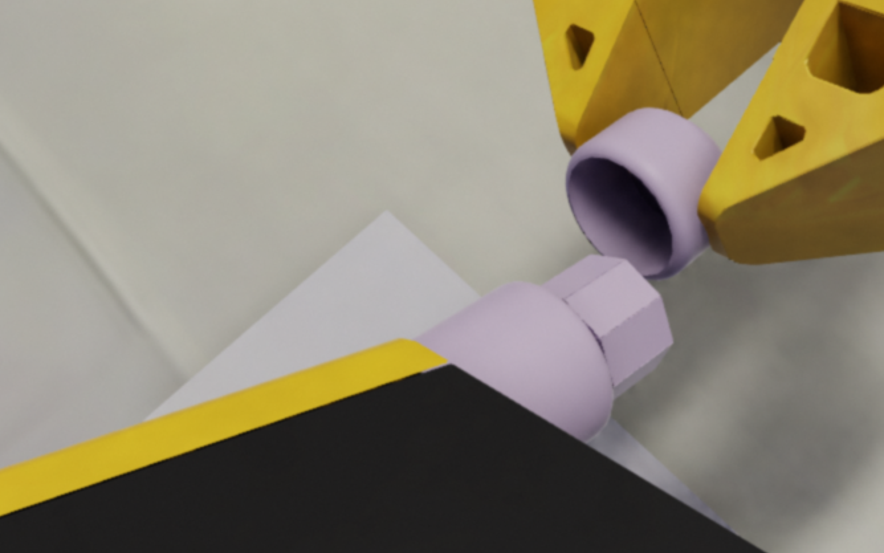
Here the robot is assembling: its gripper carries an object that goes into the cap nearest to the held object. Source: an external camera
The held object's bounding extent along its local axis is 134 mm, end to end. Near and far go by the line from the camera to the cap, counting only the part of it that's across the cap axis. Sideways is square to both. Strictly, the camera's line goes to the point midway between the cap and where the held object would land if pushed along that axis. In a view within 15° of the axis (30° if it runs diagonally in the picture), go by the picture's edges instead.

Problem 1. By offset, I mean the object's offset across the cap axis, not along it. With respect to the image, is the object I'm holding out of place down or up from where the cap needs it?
down
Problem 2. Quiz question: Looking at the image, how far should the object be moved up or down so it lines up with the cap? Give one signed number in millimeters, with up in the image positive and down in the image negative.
+10 mm
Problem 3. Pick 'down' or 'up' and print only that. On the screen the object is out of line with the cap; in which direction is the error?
down
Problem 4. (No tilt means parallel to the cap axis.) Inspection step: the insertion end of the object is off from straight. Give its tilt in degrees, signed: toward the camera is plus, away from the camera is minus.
-4°
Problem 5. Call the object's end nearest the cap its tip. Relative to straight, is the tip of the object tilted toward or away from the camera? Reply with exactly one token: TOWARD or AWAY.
AWAY
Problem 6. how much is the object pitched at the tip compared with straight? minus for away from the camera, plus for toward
-4°
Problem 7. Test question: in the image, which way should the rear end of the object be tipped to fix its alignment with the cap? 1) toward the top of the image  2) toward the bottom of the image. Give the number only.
2
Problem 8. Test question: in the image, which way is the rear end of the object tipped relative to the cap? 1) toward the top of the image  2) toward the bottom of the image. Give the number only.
1
